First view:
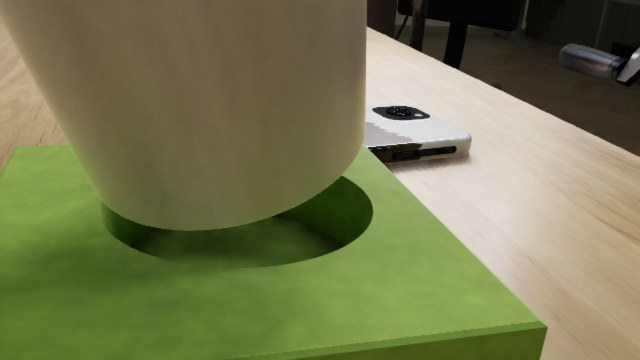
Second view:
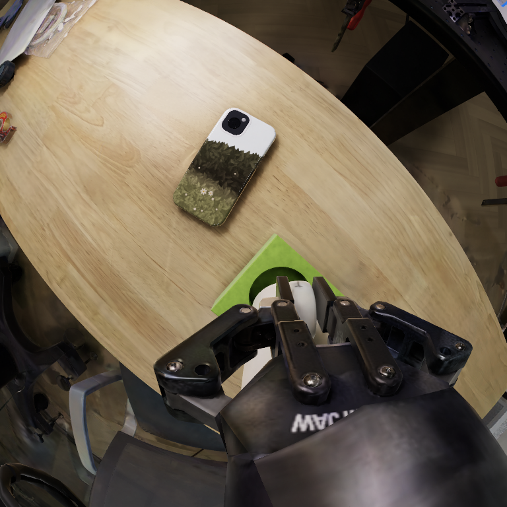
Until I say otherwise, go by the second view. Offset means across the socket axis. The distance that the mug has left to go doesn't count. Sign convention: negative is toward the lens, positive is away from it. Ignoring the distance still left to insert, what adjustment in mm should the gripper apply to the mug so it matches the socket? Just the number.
-6
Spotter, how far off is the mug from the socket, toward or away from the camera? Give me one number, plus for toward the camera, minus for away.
-6 mm
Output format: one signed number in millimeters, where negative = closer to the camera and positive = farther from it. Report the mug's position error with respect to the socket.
6
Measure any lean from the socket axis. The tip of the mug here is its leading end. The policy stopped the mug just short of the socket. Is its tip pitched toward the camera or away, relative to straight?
Its tip is pitched toward the camera.
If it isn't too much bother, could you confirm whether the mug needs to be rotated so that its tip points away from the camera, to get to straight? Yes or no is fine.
Yes
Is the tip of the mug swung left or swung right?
It's swung right.
